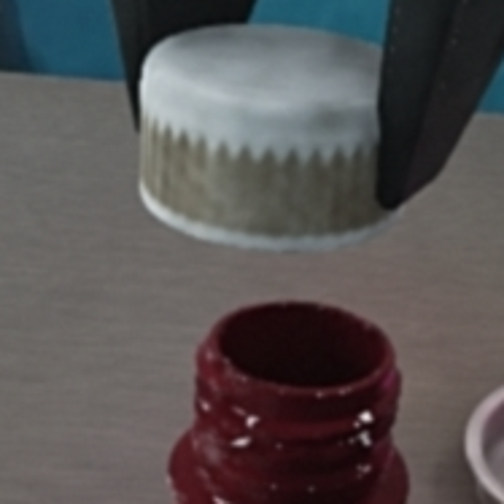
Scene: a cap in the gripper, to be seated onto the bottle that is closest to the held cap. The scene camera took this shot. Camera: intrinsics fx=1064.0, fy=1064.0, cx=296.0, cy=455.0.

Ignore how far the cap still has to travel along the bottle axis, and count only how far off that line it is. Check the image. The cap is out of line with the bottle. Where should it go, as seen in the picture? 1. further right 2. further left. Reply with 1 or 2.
1
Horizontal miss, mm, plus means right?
-5.0 mm
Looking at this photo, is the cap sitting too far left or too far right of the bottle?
It's sitting too far left.
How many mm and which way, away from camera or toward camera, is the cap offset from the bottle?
2.1 mm toward the camera.
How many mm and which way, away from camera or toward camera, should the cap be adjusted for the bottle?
2.1 mm away from the camera.
